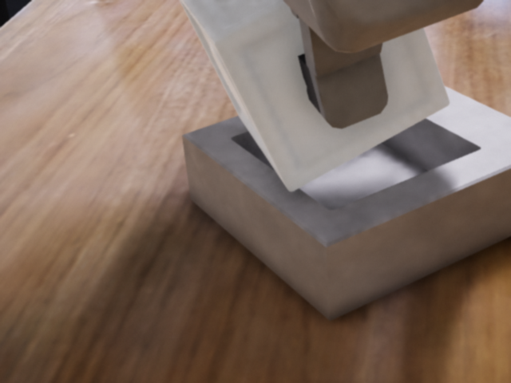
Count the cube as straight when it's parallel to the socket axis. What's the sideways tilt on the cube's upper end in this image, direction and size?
Left, 18°
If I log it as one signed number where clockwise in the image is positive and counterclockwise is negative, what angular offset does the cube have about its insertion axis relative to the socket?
15°
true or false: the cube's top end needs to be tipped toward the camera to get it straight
false
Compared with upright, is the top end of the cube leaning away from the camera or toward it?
toward
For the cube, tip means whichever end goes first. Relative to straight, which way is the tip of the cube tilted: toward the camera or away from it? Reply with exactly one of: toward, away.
away
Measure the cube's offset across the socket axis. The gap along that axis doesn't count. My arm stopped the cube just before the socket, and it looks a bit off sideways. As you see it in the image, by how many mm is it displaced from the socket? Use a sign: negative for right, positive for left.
+3.9 mm
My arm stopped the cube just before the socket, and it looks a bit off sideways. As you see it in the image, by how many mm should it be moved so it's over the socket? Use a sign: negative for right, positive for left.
-3.9 mm
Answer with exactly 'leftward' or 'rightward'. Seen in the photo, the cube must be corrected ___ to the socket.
rightward
